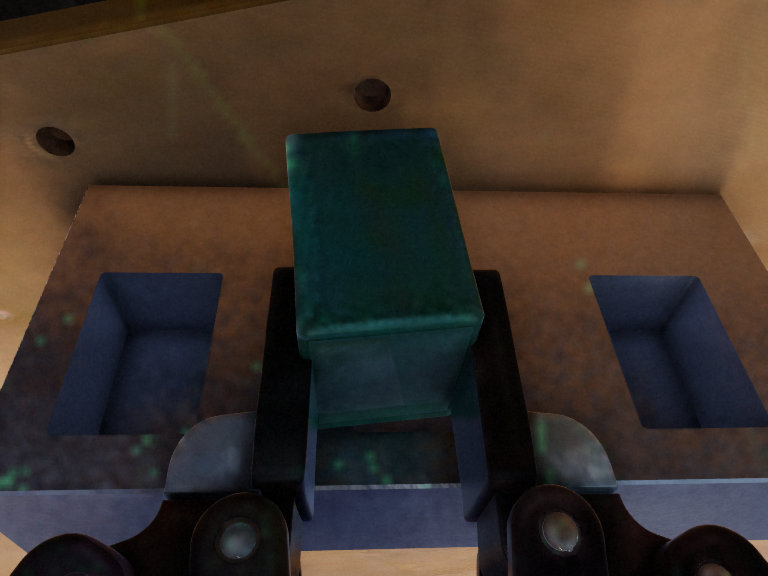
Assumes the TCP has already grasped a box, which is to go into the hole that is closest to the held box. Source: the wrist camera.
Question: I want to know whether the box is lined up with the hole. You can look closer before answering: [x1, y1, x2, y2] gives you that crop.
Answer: [150, 60, 590, 500]
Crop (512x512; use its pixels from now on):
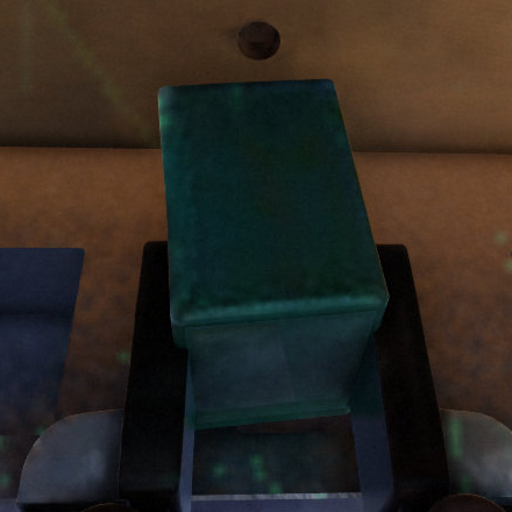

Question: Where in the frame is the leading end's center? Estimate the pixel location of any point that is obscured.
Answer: (256, 319)

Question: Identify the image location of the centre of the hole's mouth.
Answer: (309, 331)

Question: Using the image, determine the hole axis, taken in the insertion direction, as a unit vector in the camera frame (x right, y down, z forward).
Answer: [-0.05, 0.65, 0.76]

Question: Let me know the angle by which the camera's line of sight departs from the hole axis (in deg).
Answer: 35°

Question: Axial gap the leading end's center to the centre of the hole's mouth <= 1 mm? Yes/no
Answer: No

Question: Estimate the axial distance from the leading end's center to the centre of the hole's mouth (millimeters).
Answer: 5 mm

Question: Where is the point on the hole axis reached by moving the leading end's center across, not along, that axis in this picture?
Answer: (312, 314)

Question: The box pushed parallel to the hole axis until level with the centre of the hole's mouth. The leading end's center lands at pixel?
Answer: (255, 336)

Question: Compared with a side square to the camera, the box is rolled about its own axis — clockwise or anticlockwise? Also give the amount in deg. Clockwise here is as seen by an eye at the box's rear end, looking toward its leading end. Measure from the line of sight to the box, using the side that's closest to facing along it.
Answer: Anticlockwise, 9°

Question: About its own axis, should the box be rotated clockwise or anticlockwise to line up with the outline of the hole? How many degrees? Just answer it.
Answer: Clockwise, 5°

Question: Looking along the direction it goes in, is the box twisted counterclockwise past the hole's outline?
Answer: Yes.

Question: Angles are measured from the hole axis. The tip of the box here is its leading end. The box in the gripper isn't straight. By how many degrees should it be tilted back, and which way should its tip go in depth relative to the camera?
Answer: 6°, tip toward the camera

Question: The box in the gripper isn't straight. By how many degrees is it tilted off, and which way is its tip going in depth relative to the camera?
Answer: 6°, tip away from the camera

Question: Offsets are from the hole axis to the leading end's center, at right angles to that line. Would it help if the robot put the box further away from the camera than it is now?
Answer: Yes

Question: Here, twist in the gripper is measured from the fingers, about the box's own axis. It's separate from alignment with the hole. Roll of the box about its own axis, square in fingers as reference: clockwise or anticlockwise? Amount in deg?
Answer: Anticlockwise, 5°
